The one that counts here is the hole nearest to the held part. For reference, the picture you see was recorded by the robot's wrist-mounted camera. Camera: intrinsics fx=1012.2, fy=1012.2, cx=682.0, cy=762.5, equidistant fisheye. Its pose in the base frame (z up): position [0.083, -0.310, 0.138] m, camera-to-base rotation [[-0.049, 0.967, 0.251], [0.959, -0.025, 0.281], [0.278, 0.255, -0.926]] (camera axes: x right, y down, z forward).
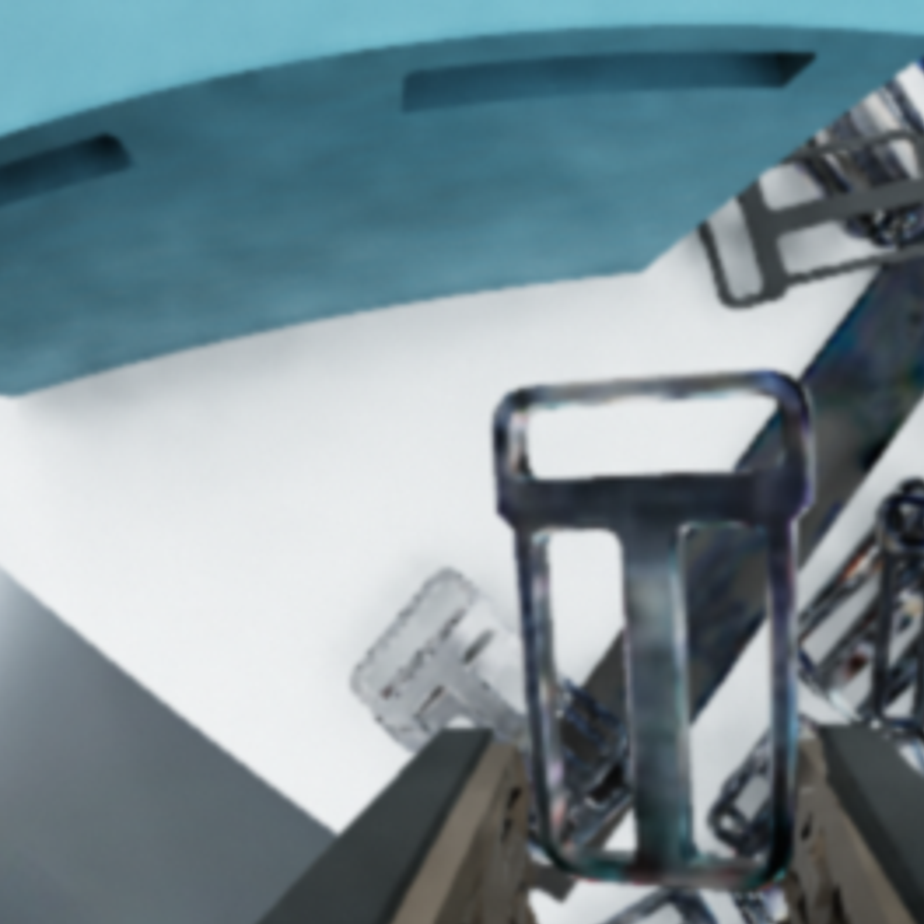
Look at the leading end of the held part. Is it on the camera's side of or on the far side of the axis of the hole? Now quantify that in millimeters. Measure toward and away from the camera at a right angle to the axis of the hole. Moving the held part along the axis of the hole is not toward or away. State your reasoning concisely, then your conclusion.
Leading end at [644, 376], hole at [610, 74]
Gap along the axis ≈ 20.5 mm
Pushed straight in, it lands at [601, 92]
Its miss has a component of 16.4 px away from the camera
Scale that way ≈ 5.12 px/mm
Offset = 16.4 / 5.12 = 3.2 mm
Final answer: 3.2 mm to the far side

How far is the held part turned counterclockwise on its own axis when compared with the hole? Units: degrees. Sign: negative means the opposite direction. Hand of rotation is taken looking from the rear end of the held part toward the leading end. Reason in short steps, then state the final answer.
Across its leading end, its midline runs from [498, 390] to [804, 367]
Matched to the hole, that would run from [483, 384] to [793, 375]
So it's rolled about 31° counterclockwise
Final answer: 31

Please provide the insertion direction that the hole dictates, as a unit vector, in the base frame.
[-0.98, -0.20, 0.00]

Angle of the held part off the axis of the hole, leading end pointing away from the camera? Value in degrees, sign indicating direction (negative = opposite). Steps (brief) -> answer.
If it were straight, the held part would be seen about 86° from end-on
It's seen about 85° from end-on
Its rear end leans 86 - 85 = 1° towards the camera, so its leading end points away from the camera
Final answer: 1

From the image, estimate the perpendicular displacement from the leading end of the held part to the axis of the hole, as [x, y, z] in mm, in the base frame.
[0.0, -0.1, 3.3]

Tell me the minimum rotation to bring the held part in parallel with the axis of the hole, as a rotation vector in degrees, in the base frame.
[0, -1, 6]

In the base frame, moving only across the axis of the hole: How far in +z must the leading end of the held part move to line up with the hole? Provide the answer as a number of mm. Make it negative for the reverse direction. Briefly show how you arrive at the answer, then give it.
Move right ≈ 0.8 mm, along [-0.19, 0.95, 0.26]
Move away from the camera ≈ -3.2 mm, along [-0.05, 0.26, -0.97]
z: 0.8 × 0.26 + -3.2 × -0.97 = 3.3 mm
Final answer: 3.3

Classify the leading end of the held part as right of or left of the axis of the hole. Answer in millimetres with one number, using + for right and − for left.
-0.8

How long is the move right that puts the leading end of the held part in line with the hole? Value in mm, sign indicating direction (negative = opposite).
0.8

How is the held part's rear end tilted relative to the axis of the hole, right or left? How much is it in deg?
6° left

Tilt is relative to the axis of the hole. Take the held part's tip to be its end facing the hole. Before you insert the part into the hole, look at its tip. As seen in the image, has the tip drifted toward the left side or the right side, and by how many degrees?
The right side, 6 degrees
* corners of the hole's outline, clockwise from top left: [403, 72], [821, 52], [782, 88], [401, 113]
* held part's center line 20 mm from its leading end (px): [658, 670]
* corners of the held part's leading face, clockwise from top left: [490, 389], [801, 366], [807, 369], [505, 391]
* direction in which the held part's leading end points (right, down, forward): [-0.04, -0.95, -0.29]
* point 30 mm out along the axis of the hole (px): [677, 517]
